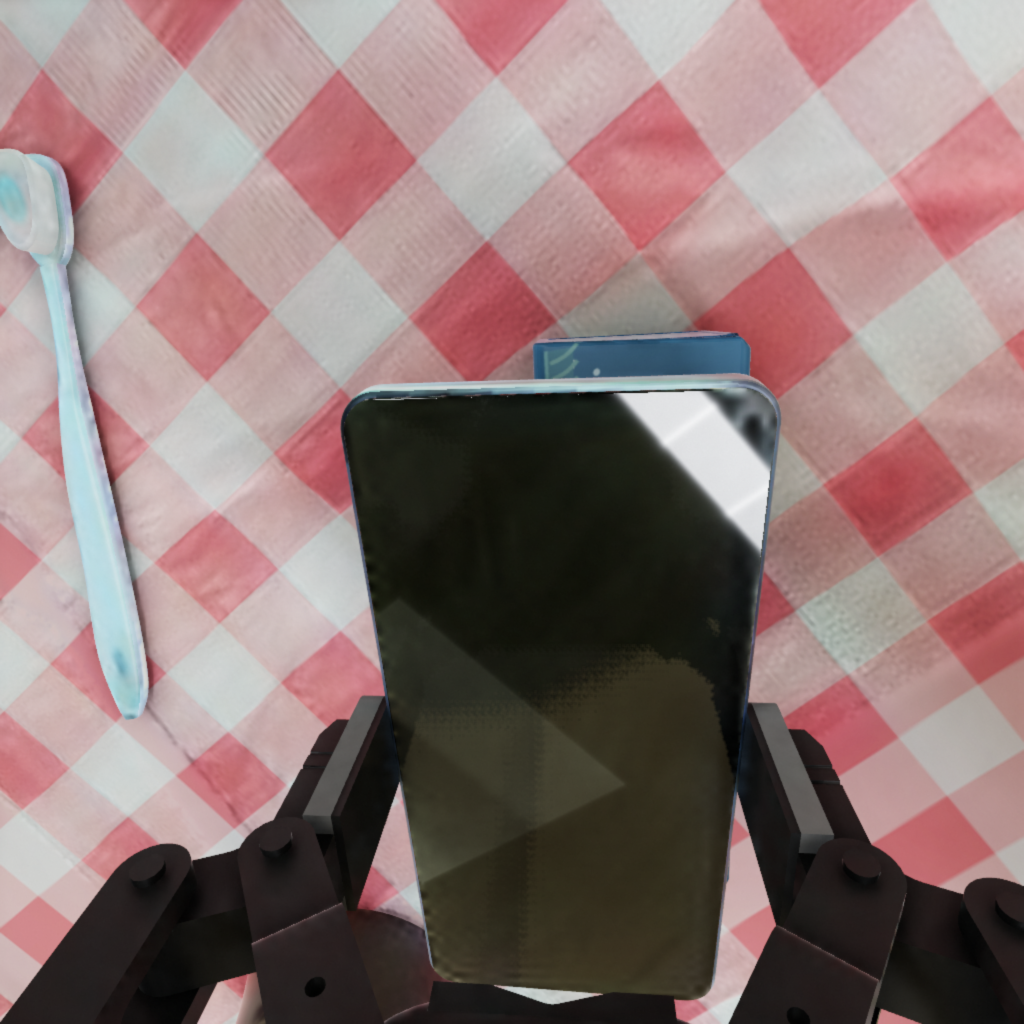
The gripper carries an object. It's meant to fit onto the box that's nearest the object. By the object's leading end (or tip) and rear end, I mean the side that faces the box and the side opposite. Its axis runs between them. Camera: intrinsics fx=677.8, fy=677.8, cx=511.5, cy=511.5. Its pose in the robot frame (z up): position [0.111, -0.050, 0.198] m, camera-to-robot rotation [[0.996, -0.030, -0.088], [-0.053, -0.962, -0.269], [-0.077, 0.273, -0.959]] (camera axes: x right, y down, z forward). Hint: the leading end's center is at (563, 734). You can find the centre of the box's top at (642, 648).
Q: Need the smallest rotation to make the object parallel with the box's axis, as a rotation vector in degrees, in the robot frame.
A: [-8, 1, 0]
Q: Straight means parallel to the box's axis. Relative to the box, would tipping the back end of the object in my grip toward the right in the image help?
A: Yes
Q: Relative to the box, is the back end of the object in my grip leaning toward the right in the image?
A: No
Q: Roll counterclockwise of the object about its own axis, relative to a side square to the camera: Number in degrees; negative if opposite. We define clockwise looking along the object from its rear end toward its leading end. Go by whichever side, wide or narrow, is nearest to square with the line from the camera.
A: 2
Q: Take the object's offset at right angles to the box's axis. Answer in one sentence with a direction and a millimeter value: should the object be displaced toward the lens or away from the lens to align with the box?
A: It should be displaced 2.2 mm toward the lens.
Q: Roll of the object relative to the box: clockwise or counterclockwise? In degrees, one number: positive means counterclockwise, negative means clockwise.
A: -1
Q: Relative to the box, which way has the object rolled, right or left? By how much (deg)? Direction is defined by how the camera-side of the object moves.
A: right, 1 degree
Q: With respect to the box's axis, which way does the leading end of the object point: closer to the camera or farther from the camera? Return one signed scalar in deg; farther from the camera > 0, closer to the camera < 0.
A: -8
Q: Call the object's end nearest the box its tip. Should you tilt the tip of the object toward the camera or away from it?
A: away
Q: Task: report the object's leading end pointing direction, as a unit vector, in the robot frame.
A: [0.02, 0.13, -0.99]
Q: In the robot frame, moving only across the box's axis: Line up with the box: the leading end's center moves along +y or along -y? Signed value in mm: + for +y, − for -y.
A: 3.9
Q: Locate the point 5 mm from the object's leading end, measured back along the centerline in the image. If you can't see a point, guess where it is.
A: (562, 750)
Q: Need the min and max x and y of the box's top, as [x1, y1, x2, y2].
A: [536, 331, 751, 894]
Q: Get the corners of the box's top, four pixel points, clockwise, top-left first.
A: (536, 343), (751, 331), (728, 894), (559, 890)
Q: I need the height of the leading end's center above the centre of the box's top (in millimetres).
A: 32.9 mm
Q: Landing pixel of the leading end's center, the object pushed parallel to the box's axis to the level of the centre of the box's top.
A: (563, 662)
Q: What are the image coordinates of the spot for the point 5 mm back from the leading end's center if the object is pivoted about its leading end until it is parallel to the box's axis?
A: (562, 747)
